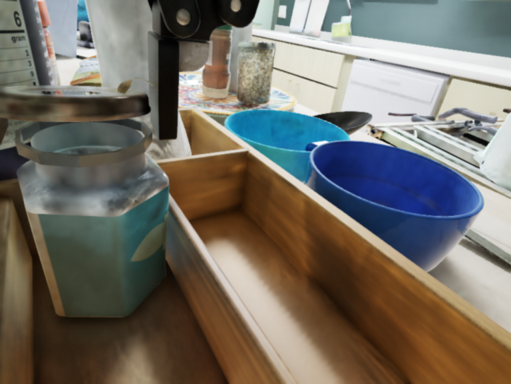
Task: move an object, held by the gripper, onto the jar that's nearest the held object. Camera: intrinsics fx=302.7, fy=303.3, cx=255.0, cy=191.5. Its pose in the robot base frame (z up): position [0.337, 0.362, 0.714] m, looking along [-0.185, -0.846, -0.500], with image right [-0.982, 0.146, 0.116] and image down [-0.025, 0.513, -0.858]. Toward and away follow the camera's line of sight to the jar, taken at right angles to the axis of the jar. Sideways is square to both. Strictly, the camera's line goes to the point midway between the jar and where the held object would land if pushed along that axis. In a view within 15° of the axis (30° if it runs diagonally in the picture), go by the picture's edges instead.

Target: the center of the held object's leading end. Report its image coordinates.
[78, 110]
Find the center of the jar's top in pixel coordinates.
[88, 131]
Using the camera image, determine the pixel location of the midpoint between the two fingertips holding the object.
[89, 141]
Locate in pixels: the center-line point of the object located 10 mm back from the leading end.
[74, 81]
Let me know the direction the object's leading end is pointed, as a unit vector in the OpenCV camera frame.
[-0.06, 0.93, 0.37]
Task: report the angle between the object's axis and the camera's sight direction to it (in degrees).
82.4 deg
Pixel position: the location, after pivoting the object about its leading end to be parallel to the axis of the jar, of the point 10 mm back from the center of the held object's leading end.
[73, 82]
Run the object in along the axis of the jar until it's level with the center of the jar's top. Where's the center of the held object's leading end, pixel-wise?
[81, 126]
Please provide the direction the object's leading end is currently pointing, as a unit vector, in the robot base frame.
[-0.04, 0.15, -0.99]
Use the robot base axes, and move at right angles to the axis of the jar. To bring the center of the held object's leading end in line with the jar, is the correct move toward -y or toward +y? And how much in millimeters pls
+y, 3.9 mm
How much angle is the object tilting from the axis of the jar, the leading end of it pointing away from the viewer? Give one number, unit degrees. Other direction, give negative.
-8.9
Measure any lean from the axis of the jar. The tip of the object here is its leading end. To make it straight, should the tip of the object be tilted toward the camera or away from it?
The tip should be tilted 8.9° away from the camera.
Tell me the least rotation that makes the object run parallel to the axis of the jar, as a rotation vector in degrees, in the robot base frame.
[-9, -2, 0]
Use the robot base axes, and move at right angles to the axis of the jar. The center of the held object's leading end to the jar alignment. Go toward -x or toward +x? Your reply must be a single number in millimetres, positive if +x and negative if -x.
-3.6
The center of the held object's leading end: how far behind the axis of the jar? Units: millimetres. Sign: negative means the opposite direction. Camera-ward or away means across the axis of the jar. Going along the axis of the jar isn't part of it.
4.9
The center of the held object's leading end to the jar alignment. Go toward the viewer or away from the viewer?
toward
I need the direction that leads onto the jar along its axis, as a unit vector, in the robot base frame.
[0.00, 0.00, -1.00]
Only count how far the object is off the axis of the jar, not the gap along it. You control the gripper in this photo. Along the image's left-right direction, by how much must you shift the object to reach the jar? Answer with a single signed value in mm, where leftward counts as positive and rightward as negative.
-2.0 mm
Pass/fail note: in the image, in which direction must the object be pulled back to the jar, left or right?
Right
